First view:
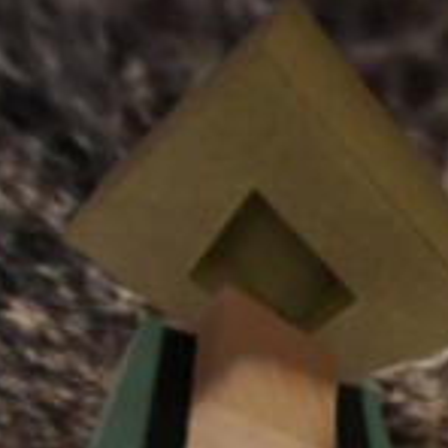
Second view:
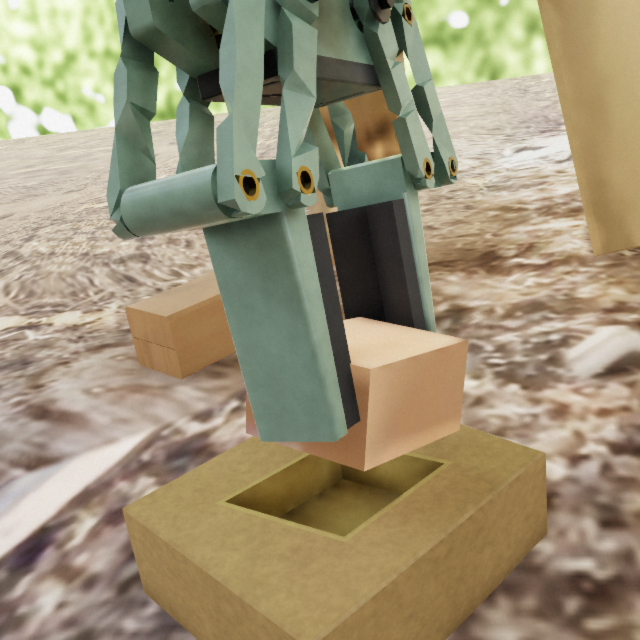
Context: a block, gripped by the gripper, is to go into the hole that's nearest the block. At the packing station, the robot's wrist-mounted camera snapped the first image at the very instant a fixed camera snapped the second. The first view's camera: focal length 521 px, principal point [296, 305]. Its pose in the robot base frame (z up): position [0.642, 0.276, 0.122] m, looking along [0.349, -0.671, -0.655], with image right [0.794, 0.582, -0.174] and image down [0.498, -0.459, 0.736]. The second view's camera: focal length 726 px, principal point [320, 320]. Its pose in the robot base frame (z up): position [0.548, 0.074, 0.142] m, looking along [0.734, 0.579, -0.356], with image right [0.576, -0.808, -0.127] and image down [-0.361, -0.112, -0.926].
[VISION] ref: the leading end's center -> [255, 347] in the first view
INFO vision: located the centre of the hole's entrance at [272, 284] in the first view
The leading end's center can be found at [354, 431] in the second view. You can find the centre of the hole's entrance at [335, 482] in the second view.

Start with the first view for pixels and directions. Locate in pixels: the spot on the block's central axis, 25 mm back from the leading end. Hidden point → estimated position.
[241, 444]
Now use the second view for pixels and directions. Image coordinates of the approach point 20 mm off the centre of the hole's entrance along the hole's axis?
[326, 419]
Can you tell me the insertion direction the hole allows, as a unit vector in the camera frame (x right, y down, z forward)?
[0.13, 0.93, 0.36]
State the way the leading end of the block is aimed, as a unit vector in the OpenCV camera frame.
[-0.04, 0.96, 0.27]
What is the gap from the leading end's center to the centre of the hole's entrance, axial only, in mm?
16.0 mm
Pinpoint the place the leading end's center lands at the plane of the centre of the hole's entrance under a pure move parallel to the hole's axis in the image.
[361, 482]
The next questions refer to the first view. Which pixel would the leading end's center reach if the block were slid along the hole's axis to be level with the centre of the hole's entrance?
[268, 302]
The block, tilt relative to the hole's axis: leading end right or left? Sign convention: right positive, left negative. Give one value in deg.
-7
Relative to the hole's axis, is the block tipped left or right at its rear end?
Right
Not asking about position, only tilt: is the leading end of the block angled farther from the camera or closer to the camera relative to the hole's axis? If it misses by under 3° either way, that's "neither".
Closer
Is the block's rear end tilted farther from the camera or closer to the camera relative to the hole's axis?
Farther
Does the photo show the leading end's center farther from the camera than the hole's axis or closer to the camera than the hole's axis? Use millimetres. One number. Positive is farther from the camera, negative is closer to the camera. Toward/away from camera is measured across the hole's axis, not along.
7.2
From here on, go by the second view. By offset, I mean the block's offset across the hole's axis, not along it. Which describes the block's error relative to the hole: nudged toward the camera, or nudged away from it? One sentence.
It's nudged toward the camera.
